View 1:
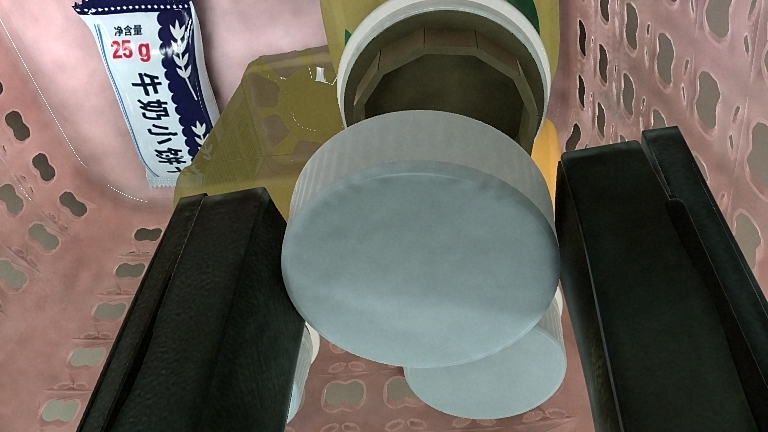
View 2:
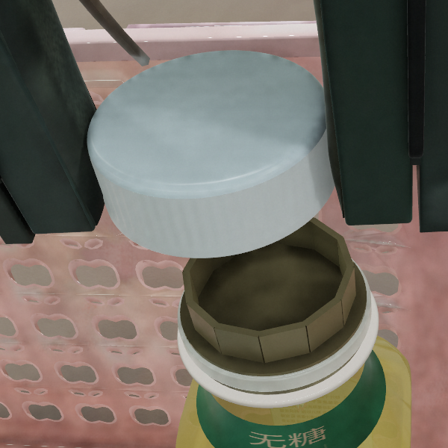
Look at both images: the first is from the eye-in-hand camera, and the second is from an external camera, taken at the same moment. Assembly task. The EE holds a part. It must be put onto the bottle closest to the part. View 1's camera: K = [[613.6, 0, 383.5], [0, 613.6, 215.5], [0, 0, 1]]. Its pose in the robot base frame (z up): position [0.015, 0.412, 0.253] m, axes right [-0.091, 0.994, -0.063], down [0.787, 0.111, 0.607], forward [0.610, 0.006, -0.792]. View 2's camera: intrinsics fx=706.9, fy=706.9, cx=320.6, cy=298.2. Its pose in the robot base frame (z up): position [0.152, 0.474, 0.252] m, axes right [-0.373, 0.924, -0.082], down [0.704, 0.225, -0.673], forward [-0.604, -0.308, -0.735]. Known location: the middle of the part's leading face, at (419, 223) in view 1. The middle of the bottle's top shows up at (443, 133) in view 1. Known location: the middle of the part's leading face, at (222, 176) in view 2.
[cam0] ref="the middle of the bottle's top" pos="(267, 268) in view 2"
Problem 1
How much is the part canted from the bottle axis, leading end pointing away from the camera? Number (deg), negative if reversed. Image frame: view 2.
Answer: 1

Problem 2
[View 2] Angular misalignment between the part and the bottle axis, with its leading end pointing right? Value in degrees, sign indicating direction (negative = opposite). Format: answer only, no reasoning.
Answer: 0
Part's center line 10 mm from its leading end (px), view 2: (210, 126)
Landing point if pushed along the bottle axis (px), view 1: (421, 144)
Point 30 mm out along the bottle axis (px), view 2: (241, 137)
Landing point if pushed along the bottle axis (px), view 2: (244, 273)
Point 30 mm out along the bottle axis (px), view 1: (446, 240)

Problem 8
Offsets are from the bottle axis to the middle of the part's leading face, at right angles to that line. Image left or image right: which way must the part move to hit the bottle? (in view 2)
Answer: Image right

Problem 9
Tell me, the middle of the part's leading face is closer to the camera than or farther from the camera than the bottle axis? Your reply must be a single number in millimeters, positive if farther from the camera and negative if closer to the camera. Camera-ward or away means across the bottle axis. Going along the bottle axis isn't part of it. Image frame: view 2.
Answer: -0.2
